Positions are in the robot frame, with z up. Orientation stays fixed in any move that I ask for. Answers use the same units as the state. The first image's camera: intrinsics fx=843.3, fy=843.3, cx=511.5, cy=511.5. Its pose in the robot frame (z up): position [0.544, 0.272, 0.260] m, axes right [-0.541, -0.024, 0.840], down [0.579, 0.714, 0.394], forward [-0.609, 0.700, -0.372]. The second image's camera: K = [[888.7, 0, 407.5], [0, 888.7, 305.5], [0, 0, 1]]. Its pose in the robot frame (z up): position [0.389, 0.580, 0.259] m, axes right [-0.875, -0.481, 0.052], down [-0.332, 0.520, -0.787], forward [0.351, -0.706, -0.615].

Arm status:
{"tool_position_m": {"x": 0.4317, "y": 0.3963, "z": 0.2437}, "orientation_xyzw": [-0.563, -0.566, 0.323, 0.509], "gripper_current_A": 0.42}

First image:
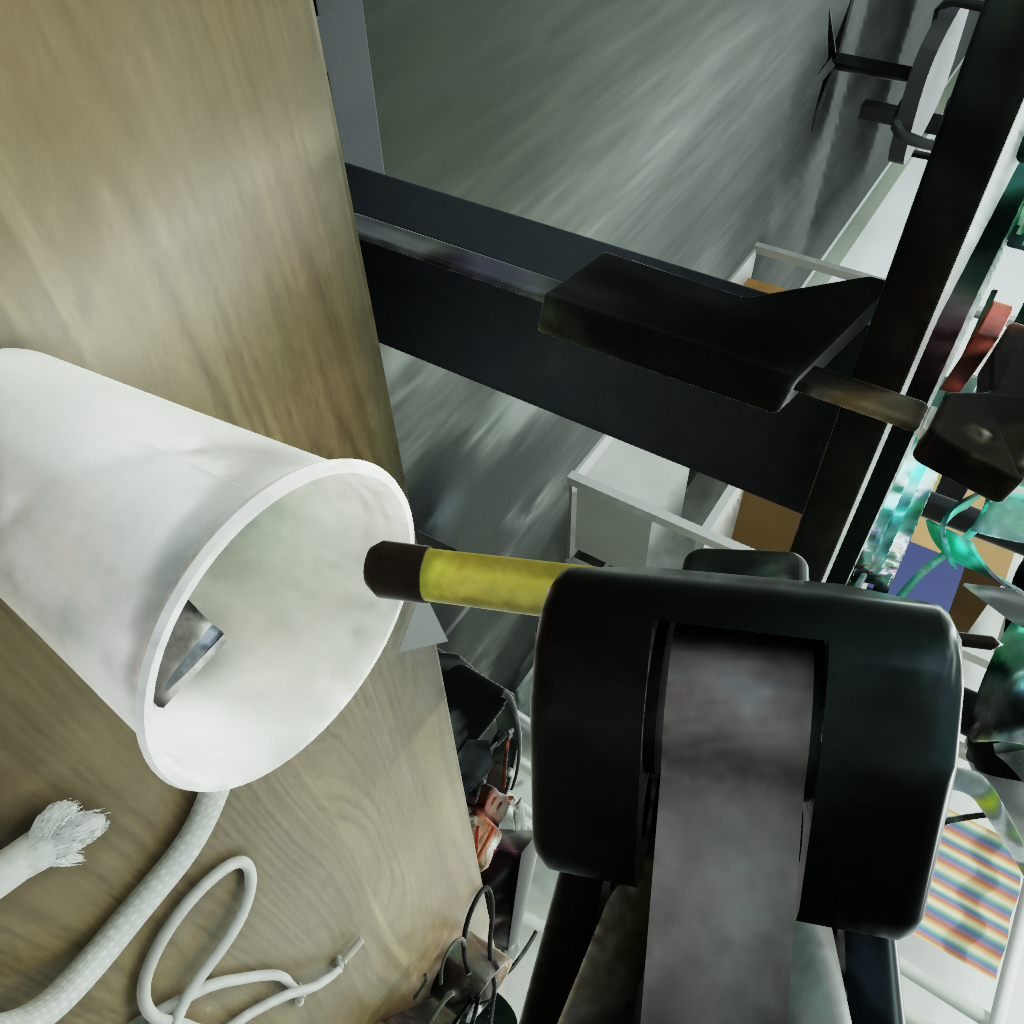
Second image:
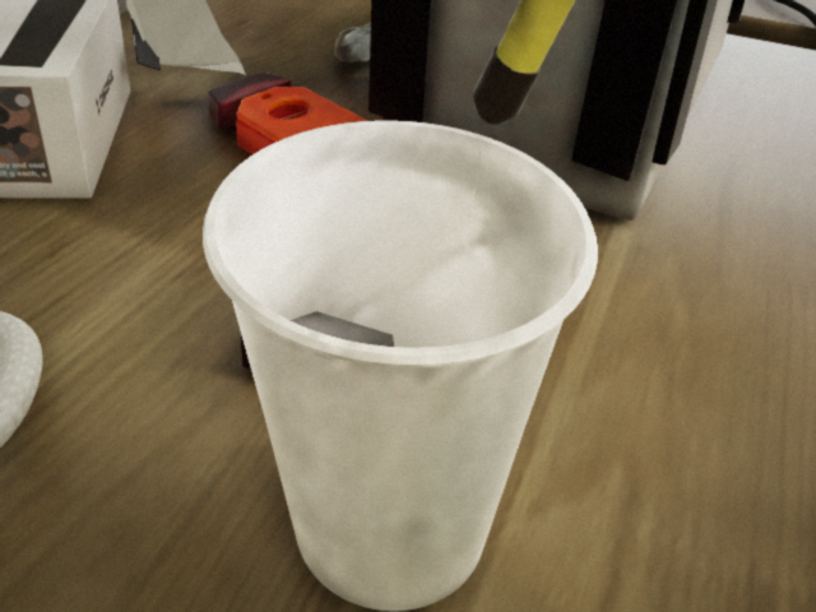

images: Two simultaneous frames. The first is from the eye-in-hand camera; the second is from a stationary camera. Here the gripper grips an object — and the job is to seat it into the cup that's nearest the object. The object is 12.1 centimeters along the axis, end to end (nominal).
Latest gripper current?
0.42 A
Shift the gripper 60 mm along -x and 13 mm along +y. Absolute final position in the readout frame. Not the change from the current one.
{"x": 0.3717, "y": 0.4093, "z": 0.2437}
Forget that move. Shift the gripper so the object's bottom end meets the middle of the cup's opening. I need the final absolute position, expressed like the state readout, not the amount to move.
{"x": 0.4403, "y": 0.4213, "z": 0.2261}
